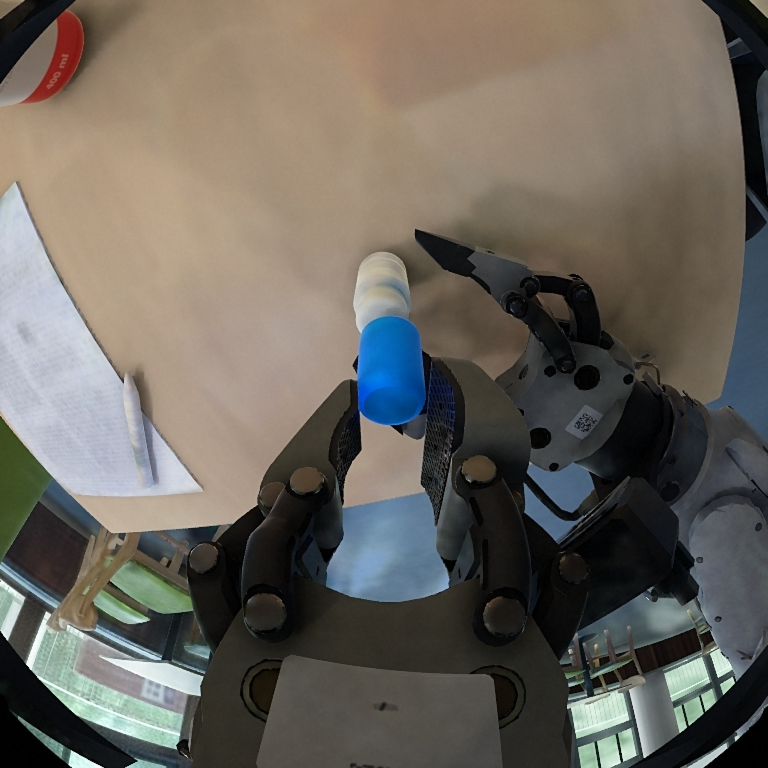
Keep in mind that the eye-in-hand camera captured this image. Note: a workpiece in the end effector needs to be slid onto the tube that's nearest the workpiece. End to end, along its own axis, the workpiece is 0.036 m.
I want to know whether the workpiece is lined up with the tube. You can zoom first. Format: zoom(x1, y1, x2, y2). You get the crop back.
zoom(310, 270, 490, 450)
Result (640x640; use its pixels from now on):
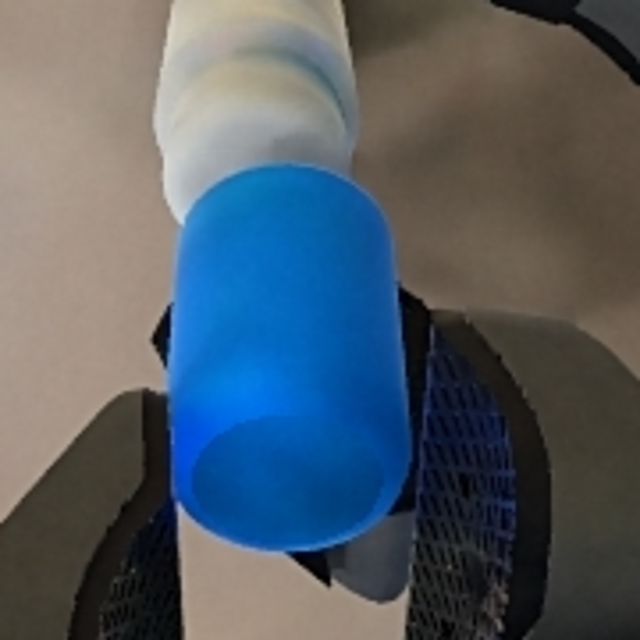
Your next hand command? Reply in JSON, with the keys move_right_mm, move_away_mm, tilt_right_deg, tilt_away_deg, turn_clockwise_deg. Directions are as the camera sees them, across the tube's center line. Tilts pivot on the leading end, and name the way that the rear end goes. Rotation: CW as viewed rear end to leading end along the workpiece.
{"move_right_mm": -3.0, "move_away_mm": -6.5, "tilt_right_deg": 1, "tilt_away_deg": -8, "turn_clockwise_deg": 0}
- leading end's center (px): [284, 251]
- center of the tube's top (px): [257, 181]
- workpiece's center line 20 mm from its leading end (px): [286, 369]
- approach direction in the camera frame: [0.00, -0.58, 0.82]
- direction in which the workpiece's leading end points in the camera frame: [0.01, -0.69, 0.72]
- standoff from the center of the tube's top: 5.0 mm
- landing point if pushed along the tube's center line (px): [284, 230]
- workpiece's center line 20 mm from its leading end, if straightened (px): [288, 346]
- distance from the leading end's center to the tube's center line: 7.2 mm
